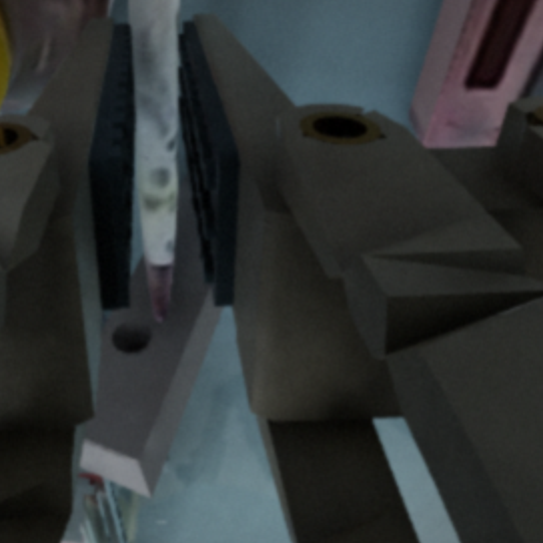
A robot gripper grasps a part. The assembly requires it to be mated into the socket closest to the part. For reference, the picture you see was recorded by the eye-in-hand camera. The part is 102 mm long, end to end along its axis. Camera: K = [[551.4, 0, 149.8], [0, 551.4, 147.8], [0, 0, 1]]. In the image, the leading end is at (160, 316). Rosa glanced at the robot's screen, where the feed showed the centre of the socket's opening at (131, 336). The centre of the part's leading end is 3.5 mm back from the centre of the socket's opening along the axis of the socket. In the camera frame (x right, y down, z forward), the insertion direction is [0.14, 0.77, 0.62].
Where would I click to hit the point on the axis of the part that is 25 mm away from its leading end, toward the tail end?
(159, 259)
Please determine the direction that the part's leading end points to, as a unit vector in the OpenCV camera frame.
[0.02, 0.78, 0.63]
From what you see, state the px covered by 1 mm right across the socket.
3.6
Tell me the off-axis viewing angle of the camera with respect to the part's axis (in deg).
34
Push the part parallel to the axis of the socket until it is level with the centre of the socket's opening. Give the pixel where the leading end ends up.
(162, 323)
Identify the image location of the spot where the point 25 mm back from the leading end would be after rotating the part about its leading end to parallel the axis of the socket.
(147, 258)
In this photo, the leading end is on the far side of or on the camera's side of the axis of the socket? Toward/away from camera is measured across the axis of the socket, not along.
Far side
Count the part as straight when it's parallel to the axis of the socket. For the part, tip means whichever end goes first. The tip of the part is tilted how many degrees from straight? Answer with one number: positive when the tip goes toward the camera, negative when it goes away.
-2°
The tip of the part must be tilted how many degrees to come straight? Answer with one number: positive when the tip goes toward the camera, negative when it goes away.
+2°
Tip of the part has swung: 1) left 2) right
1
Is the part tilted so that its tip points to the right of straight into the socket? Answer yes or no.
no
